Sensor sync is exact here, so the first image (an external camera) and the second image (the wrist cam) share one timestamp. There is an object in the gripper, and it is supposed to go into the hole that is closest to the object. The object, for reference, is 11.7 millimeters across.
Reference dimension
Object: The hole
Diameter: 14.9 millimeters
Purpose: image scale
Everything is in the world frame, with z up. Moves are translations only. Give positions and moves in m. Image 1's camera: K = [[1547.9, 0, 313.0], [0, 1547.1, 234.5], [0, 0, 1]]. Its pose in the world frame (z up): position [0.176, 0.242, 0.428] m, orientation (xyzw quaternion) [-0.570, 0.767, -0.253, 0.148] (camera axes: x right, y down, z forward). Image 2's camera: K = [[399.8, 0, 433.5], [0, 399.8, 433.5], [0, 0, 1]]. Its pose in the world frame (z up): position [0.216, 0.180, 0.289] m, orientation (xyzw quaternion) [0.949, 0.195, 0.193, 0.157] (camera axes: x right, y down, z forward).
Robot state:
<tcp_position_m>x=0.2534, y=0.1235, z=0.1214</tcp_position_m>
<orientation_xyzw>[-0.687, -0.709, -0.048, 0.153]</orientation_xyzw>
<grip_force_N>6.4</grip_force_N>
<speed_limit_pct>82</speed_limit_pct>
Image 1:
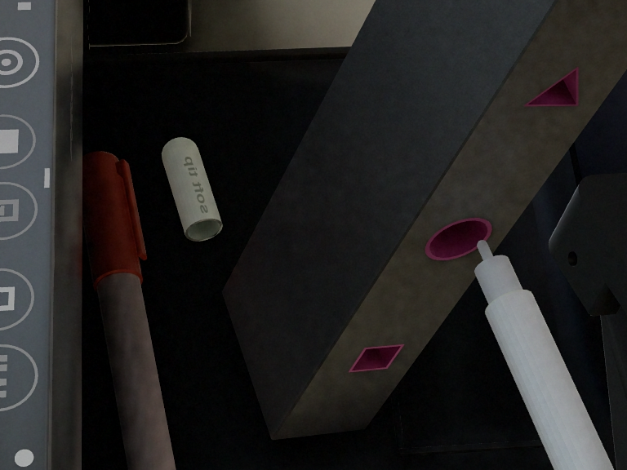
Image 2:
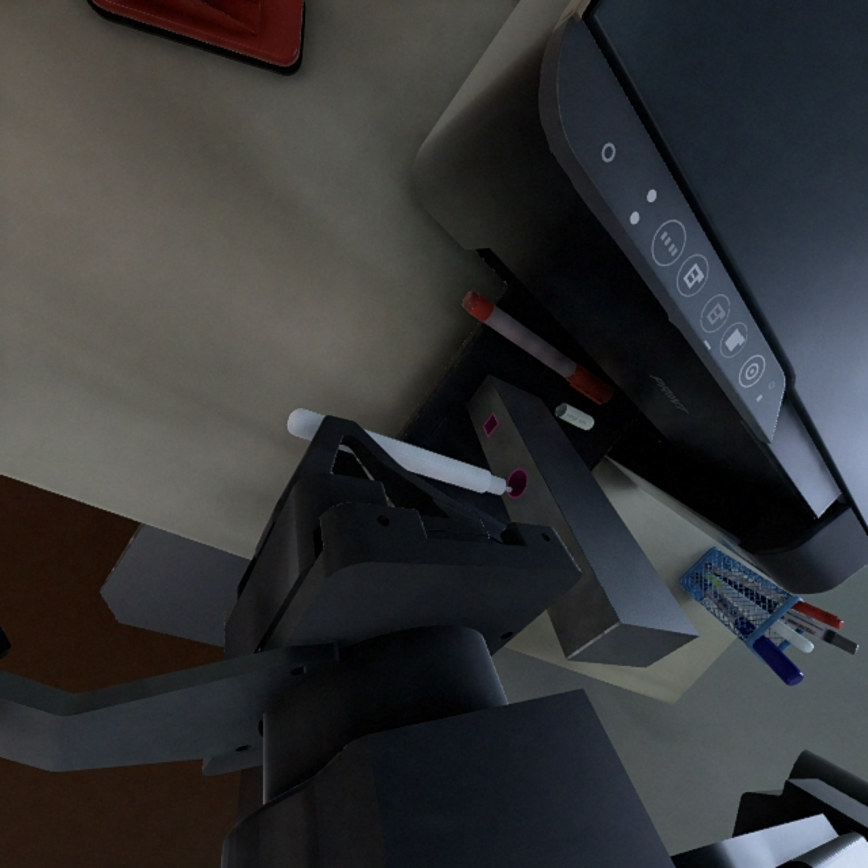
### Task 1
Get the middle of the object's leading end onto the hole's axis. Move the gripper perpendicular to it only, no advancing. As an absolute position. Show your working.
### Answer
Now at x=0.2534, y=0.1235, z=0.1214
Move by x=0.0000, y=0.0036, z=-0.0034
x: 0.2534 + 0.0000 = 0.2534
y: 0.1235 + 0.0036 = 0.1271
z: 0.1214 - 0.0034 = 0.1180
Answer: x=0.2534, y=0.1271, z=0.1180

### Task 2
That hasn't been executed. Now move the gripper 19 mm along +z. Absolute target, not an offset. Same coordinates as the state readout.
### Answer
x=0.2534, y=0.1235, z=0.1404
